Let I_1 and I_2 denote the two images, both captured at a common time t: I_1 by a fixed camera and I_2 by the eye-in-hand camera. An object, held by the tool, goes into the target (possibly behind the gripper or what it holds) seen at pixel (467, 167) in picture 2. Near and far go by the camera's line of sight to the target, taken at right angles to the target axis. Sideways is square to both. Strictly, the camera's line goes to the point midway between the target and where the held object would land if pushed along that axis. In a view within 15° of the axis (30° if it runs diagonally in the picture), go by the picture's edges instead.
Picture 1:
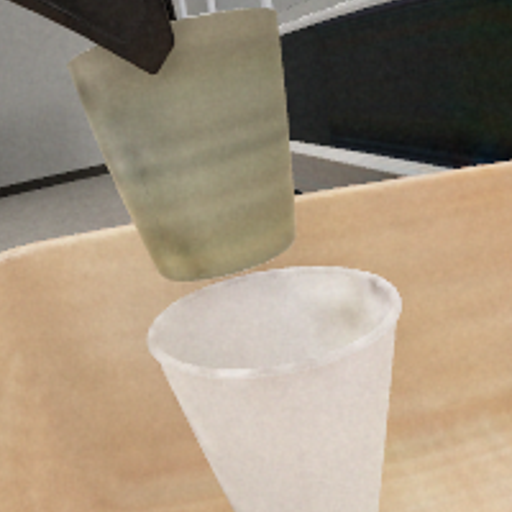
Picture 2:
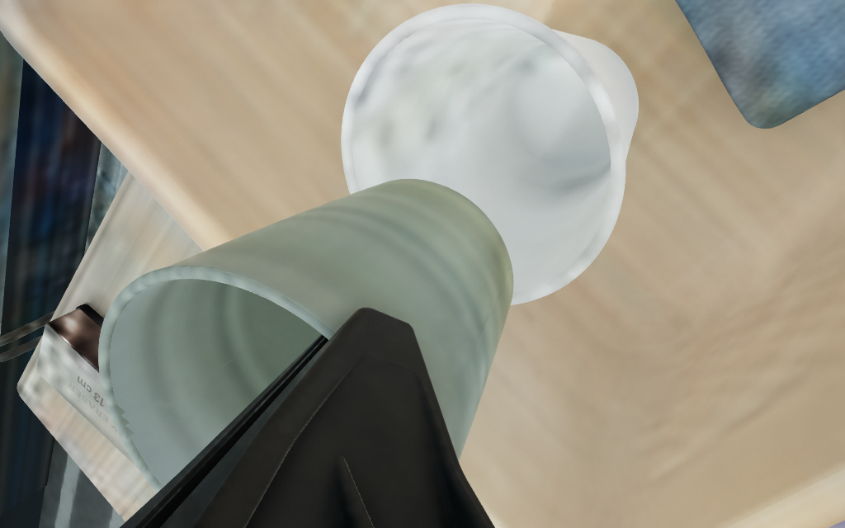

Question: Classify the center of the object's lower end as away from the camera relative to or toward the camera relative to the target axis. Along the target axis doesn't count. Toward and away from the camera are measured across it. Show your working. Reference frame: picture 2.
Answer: Picture 2: leading end at (427, 264), target at (467, 167)
Picture 1: leading end at (228, 256), target at (272, 309)
Let g be the gap along the axis, d the offset away from picture 2's camera, and s the offset downward in picture 2
s ≈ 16.8 mm
In picture 2 it looks 23.7 mm out along the axis: 0.47 g + 0.88 d - 0.08 s = 23.7
In picture 1 it looks 22.2 mm out along the axis: 0.92 g + 0.38 d + 0.06 s = 22.2
Solving: g = 14.5 mm, d = 20.7 mm
So: Away
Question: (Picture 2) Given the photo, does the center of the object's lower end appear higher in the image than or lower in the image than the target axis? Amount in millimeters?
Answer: Lower, 16.8 mm
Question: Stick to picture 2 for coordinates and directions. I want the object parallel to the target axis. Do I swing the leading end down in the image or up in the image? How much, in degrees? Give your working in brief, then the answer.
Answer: Leading end at (427, 264)
20 mm back along its center line: (395, 296)
If it were straight, that would be at (392, 291)
The difference has a component of 6.8 px down in the image
At about 3.77 px/mm, that's 6.8 / 3.77 = 1.8 mm
Its back end leans asin(1.8 / 20) = 5° that way, so its leading end points up in the image
So: Down, 5 deg
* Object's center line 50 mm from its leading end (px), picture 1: (193, 125)
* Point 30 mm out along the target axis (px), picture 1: (258, 225)
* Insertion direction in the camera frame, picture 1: [0.13, 0.96, 0.26]
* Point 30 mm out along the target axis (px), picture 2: (418, 195)
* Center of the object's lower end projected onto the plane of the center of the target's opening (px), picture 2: (448, 247)
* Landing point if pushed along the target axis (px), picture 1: (234, 292)
